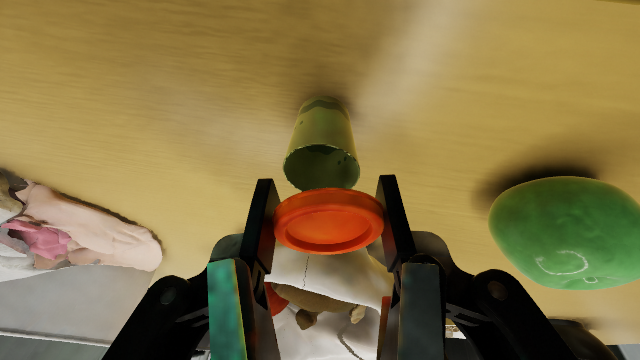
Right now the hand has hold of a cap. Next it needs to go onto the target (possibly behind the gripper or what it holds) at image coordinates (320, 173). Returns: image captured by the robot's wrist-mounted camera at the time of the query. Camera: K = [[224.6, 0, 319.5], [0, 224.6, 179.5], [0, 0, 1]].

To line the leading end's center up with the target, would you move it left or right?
left

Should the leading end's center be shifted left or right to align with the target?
left

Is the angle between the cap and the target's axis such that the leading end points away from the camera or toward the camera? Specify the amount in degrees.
away, 1.1°

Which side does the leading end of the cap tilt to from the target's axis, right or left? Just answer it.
left

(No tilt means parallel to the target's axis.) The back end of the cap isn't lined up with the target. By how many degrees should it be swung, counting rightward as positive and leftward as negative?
-8.0°

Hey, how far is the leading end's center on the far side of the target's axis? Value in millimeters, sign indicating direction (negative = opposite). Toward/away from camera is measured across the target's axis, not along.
-4.1

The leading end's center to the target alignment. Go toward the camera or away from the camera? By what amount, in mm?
away, 4.1 mm

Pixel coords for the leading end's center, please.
(328, 219)

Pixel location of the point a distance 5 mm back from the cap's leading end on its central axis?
(328, 229)

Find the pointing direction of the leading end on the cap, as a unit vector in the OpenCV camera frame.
[-0.02, -0.77, 0.64]

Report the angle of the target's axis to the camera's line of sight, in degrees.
49.8°

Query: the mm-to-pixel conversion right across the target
1.7

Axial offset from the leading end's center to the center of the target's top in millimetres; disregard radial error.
30.8 mm

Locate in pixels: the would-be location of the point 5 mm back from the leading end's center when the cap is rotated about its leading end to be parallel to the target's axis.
(327, 229)

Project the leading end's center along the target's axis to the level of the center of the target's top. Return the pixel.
(333, 170)
